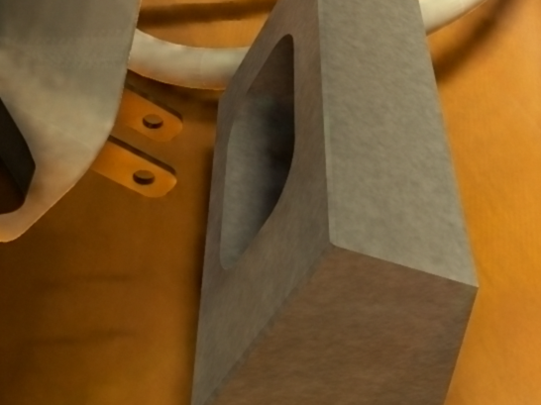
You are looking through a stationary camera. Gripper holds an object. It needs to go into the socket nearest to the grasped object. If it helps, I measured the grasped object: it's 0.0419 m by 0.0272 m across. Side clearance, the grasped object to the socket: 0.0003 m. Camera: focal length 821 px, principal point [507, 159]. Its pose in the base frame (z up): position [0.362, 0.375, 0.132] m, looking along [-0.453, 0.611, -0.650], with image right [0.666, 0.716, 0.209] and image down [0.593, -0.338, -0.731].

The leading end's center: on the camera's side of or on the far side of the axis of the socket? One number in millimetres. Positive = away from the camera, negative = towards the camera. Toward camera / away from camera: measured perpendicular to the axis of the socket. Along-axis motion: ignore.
-5
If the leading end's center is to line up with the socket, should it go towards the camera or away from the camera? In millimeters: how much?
Away, 5 mm
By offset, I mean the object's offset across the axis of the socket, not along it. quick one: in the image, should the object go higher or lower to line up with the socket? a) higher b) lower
a
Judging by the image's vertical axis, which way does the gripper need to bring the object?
Up
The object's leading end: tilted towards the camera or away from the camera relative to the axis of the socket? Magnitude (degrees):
Away, 10°
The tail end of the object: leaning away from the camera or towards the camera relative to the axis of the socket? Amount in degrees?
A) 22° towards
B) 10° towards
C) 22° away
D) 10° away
B
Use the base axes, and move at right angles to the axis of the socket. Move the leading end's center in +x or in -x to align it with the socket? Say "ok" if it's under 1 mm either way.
-x
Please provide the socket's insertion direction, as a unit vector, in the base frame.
[0.48, 0.78, -0.40]
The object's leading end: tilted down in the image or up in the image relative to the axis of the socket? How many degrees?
Down, 11°
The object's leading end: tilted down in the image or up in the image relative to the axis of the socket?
Down
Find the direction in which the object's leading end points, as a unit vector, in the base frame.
[0.40, 0.67, -0.62]
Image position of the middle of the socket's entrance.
[257, 145]
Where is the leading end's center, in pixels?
[173, 158]
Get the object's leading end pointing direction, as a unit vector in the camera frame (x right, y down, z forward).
[0.62, 0.47, 0.63]
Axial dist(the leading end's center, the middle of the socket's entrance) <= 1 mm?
No
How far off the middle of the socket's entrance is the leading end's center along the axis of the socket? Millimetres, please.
13 mm
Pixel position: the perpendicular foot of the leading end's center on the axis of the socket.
[182, 119]
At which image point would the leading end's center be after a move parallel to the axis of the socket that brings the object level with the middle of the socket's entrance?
[251, 183]
